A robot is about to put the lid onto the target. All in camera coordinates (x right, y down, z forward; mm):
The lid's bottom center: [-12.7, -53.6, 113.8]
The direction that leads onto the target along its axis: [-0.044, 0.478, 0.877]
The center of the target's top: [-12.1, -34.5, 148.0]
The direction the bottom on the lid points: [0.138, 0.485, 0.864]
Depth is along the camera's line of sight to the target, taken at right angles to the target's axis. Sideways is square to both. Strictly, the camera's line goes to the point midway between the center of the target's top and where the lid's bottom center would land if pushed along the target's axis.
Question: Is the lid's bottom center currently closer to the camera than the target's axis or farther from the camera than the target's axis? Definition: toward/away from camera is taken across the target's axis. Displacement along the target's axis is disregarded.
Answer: farther

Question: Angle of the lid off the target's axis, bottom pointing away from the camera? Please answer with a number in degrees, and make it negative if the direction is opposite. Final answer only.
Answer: -2

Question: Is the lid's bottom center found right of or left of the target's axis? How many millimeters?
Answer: left, 2.3 mm

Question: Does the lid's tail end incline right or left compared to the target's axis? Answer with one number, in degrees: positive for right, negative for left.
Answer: -10
